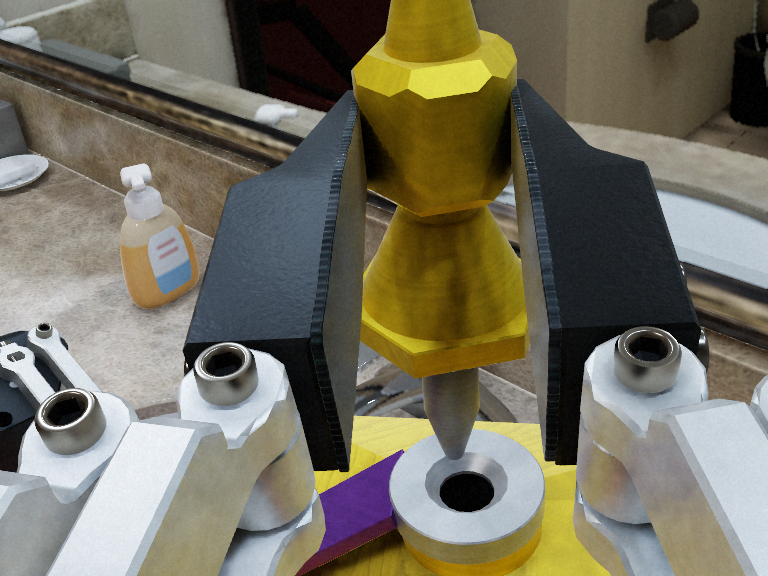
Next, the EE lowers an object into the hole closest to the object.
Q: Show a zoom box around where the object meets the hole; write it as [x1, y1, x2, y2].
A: [330, 320, 570, 560]
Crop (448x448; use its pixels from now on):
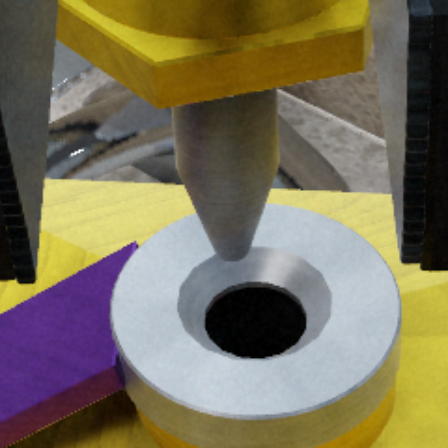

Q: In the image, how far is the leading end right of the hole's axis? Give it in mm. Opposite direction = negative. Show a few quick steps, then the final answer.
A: Leading end at (232, 248), hole at (254, 301)
Gap along the axis ≈ 7.5 mm
Pushed straight in, it lands at (235, 301)
Its miss has a component of 18.8 px left
Scale that way ≈ 9.71 px/mm
Offset = 18.8 / 9.71 = 1.9 mm
Answer: -1.9

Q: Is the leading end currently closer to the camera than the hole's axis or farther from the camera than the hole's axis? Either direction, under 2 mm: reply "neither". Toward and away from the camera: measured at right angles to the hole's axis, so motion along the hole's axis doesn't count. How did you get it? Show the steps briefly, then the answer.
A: Leading end at (232, 248), hole at (254, 301)
Gap along the axis ≈ 7.5 mm
Pushed straight in, it lands at (235, 301)
Its miss has a component of 1.3 px farther from the camera
Scale that way ≈ 7.18 px/mm
Offset = 1.3 / 7.18 = 0.2 mm
Answer: neither

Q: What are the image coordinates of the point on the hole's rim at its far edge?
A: (250, 250)

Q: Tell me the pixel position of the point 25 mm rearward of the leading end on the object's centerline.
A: (221, 56)

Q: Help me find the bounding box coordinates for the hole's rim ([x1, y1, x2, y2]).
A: [184, 251, 325, 355]

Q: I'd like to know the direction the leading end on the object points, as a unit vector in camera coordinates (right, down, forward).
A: [0.08, 0.81, 0.57]

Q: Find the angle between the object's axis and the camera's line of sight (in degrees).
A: 44°

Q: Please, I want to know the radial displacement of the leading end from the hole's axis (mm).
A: 1.9 mm
